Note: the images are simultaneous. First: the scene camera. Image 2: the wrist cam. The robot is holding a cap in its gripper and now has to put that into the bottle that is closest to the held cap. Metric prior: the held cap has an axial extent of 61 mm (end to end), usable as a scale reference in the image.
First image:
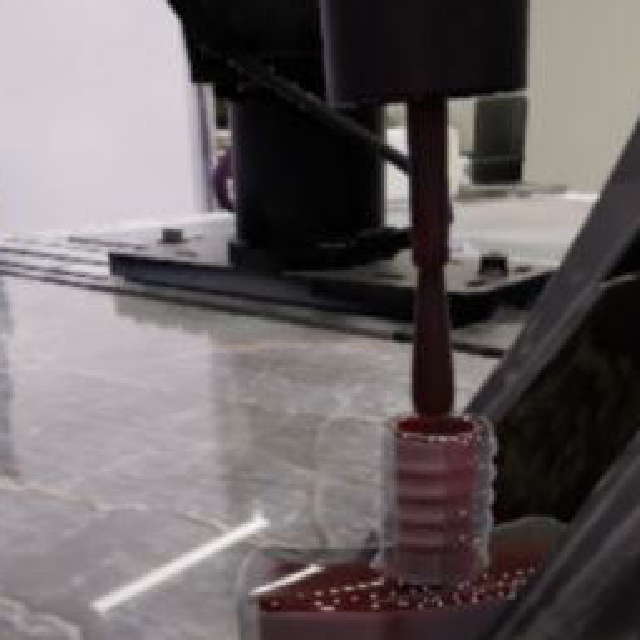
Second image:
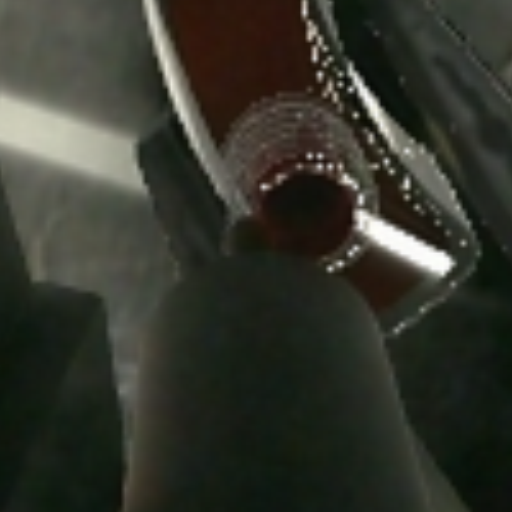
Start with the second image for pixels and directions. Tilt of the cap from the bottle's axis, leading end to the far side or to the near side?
Far side
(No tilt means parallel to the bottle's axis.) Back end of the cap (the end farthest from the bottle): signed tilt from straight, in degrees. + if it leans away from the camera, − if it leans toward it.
-3.6°
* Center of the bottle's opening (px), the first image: (436, 425)
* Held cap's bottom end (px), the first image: (433, 414)
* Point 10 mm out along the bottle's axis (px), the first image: (440, 319)
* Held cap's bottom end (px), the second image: (248, 235)
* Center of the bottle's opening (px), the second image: (306, 217)
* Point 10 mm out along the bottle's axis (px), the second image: (316, 267)
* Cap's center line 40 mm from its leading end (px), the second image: (269, 480)
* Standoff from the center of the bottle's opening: 2.6 mm
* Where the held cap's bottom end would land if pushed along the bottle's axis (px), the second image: (247, 223)
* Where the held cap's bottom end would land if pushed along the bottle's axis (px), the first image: (432, 441)
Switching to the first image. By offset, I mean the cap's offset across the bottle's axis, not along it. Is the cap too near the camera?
Yes
